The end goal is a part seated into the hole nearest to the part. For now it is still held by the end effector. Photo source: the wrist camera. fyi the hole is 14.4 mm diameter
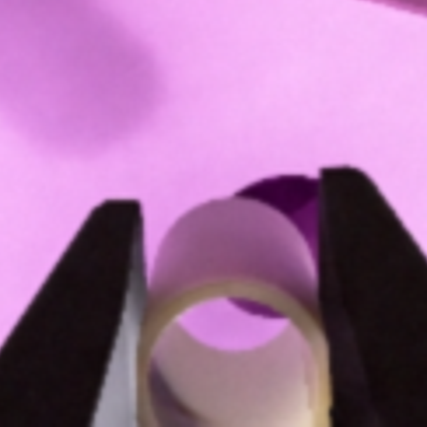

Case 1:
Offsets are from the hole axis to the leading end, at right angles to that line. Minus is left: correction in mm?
4.9 mm
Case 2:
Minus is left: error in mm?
-4.9 mm
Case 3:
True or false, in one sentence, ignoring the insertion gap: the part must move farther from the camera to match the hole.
True, it must move farther from the camera.
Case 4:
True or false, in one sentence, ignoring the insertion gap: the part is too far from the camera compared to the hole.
False, it is not too far from the camera.
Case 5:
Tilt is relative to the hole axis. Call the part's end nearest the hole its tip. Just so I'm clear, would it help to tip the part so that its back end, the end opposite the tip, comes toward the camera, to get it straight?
No
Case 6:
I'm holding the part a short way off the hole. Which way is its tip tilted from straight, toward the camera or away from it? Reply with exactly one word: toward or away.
away
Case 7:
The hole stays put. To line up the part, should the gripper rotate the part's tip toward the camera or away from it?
Rotate the tip 20° toward the camera.
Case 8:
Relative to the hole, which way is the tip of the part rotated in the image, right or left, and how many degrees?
Right, 2 degrees
